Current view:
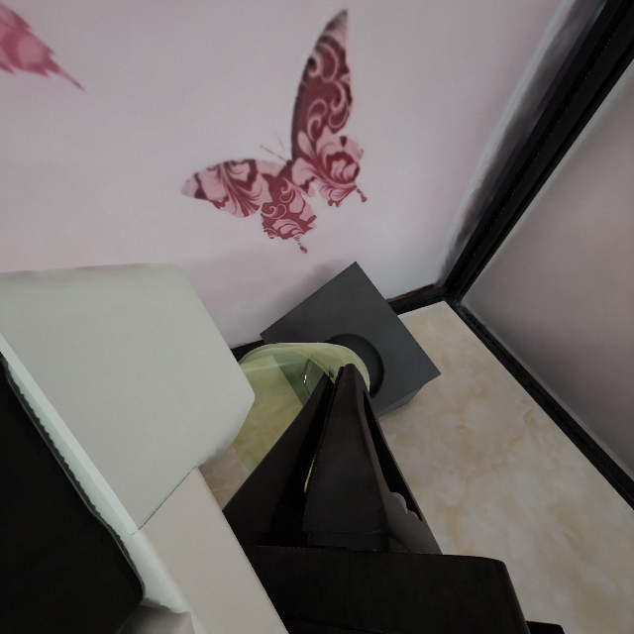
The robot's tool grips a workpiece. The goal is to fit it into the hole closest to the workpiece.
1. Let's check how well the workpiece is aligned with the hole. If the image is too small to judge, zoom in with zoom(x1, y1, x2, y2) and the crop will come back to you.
zoom(260, 310, 440, 490)
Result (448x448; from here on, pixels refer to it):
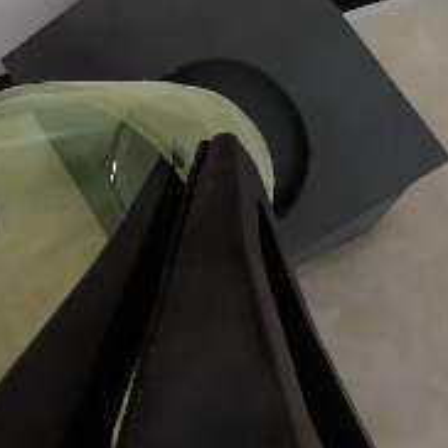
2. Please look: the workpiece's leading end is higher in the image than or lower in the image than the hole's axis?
Lower
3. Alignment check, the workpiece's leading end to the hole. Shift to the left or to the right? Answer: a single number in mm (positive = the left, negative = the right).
-9
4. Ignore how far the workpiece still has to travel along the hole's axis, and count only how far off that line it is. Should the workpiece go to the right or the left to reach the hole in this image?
The right
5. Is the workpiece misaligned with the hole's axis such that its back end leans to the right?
No
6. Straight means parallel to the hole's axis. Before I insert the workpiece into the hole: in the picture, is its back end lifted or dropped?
Dropped
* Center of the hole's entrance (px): [215, 148]
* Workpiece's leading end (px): [188, 171]
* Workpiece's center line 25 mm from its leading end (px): [161, 190]
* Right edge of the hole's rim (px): [309, 152]
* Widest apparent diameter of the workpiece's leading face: 177 px
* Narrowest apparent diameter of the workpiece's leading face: 156 px
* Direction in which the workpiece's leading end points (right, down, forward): [0.42, -0.02, 0.91]
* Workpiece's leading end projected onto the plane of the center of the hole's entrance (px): [192, 167]
